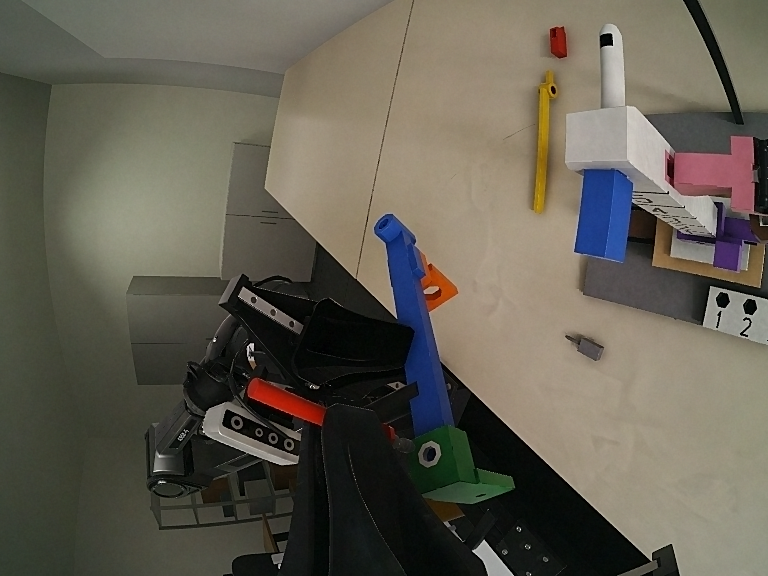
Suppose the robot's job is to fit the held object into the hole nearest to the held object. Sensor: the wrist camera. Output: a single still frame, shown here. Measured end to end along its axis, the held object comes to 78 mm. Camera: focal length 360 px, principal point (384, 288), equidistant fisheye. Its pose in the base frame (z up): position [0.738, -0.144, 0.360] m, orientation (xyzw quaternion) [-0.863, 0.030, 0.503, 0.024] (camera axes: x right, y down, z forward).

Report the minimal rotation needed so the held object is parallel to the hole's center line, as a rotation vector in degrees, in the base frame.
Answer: [0, 0, 0]
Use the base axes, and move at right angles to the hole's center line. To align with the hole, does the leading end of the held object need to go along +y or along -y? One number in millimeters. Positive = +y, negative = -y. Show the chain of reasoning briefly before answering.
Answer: Move down in the image ≈ 0.4 mm, along [0.11, -0.88, 0.47]
Move farther from the camera ≈ -7.3 mm, along [-0.97, 0.01, 0.24]
y: 0.4 × -0.88 + -7.3 × 0.01 = -0.4 mm
Final answer: -0.4
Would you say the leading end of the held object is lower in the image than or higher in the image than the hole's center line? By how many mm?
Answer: 0.4 mm higher
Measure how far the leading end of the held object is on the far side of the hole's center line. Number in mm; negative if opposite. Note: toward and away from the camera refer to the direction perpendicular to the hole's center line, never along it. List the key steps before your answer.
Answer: Leading end at (412, 447), hole at (429, 454)
Gap along the axis ≈ 2.9 mm
Pushed straight in, it lands at (416, 449)
Its miss has a component of 13.7 px farther from the camera
Scale that way ≈ 1.87 px/mm
Offset = 13.7 / 1.87 = 7.3 mm
Final answer: 7.3
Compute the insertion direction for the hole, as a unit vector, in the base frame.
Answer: [-0.22, -0.48, -0.85]
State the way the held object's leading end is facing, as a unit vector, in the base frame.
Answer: [-0.21, -0.48, -0.85]
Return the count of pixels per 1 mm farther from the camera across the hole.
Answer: 1.9
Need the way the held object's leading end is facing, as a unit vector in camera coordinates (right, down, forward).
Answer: [0.65, 0.50, 0.57]
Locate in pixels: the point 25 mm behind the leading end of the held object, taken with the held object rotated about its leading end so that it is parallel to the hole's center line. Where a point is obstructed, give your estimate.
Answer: (373, 435)
